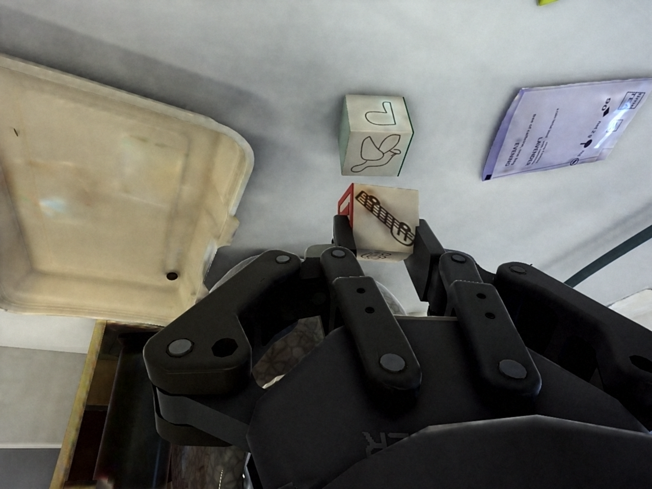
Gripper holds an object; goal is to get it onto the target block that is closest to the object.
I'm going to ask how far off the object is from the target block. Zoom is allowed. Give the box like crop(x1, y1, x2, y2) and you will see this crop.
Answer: crop(280, 80, 500, 300)
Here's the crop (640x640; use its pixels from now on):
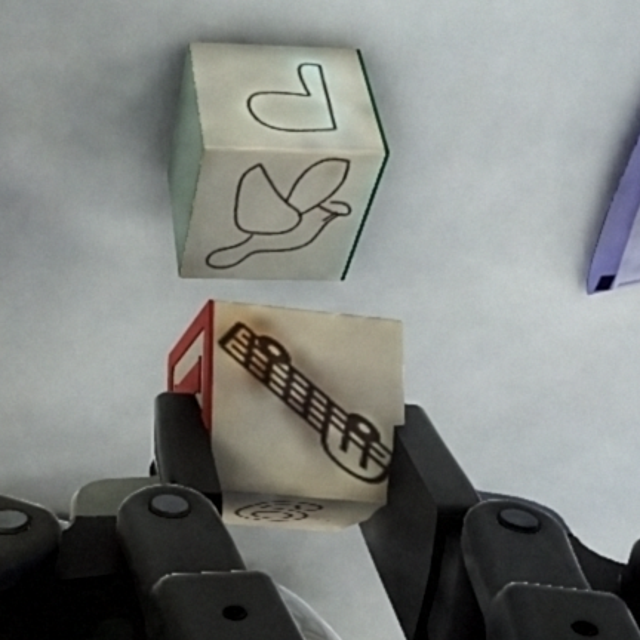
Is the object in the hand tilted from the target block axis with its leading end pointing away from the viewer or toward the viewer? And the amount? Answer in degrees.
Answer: 21 degrees toward
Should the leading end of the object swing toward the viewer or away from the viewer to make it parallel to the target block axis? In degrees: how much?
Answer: 21 degrees away
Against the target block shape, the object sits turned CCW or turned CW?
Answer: CW
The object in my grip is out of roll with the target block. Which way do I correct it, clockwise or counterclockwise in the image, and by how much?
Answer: Counterclockwise, by 4°.
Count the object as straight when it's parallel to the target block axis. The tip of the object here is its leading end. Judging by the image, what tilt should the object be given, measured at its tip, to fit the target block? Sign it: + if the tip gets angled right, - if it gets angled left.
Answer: -12°
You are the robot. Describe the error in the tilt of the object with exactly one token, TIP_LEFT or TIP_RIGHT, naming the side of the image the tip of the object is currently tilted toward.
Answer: TIP_RIGHT
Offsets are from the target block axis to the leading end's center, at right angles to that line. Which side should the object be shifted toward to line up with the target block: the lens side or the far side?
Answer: the lens side
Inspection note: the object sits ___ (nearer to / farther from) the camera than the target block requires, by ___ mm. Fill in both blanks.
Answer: Farther from, 2.1 mm
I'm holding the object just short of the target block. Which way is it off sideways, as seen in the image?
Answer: Left.
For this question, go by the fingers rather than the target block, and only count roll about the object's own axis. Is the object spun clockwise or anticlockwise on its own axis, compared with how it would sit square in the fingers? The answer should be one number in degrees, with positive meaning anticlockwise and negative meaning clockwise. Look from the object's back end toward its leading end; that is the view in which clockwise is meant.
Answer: -7
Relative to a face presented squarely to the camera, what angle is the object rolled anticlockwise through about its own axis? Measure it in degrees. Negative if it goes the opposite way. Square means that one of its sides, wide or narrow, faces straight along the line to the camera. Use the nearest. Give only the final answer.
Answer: -17
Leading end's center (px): (278, 338)
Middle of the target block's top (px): (278, 219)
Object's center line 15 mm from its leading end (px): (276, 427)
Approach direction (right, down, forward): [-0.07, -0.82, 0.57]
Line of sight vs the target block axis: 44 degrees
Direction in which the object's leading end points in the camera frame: [0.05, -0.98, 0.20]
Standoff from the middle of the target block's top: 24.5 mm
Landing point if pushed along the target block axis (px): (258, 234)
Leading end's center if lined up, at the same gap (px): (301, 324)
